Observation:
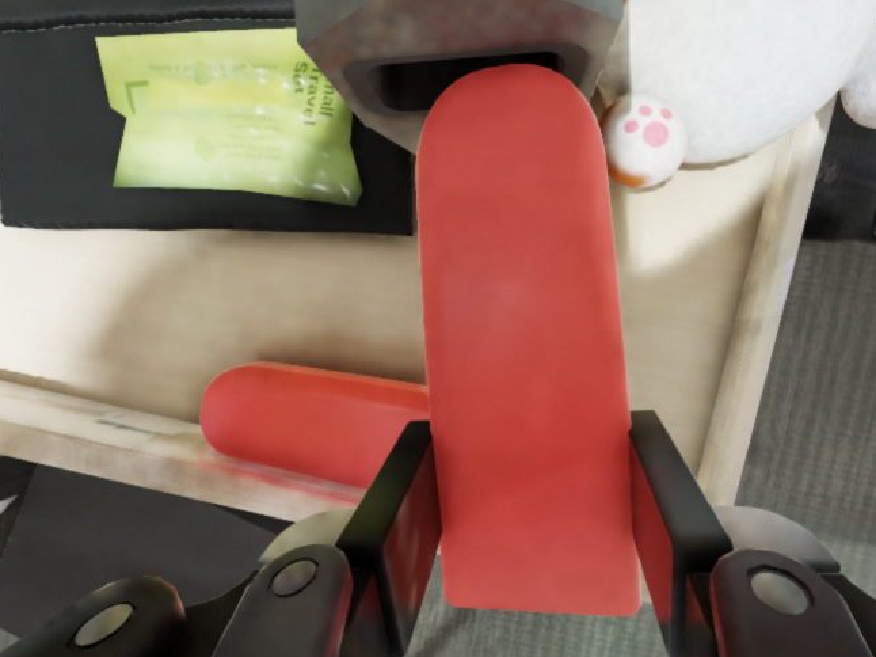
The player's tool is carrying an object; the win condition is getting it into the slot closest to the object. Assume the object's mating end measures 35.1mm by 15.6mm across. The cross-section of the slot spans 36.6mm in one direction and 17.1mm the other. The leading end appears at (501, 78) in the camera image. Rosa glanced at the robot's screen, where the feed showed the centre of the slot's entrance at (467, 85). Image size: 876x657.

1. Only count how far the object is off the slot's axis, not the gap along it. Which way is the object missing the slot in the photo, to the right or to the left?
It's missing it to the right.

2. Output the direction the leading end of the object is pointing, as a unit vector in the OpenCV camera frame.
[-0.08, -0.98, -0.15]

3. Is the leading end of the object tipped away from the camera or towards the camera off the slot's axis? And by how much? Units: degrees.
Towards, 6°

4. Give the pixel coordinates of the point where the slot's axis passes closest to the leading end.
(467, 87)

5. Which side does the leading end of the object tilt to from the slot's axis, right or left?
Left

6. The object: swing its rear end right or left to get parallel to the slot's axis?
Left

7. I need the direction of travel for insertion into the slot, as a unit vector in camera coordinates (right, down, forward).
[-0.05, -1.00, -0.05]

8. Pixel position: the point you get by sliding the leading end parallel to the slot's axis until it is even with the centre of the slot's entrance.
(501, 75)

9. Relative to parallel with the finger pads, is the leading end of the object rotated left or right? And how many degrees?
0°

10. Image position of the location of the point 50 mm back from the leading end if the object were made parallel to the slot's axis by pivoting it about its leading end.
(513, 343)

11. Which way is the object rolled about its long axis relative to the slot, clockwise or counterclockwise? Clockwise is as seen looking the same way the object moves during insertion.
Counterclockwise

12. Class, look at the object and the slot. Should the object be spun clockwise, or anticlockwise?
clockwise

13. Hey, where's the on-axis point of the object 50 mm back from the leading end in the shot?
(521, 339)

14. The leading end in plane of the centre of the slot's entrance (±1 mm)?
Yes

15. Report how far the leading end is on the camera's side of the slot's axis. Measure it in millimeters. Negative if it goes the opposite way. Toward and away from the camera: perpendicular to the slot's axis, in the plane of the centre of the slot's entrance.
3

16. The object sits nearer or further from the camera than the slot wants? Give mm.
Nearer, 3 mm.

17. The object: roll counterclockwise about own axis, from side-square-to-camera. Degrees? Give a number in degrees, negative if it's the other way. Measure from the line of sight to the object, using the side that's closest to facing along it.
5
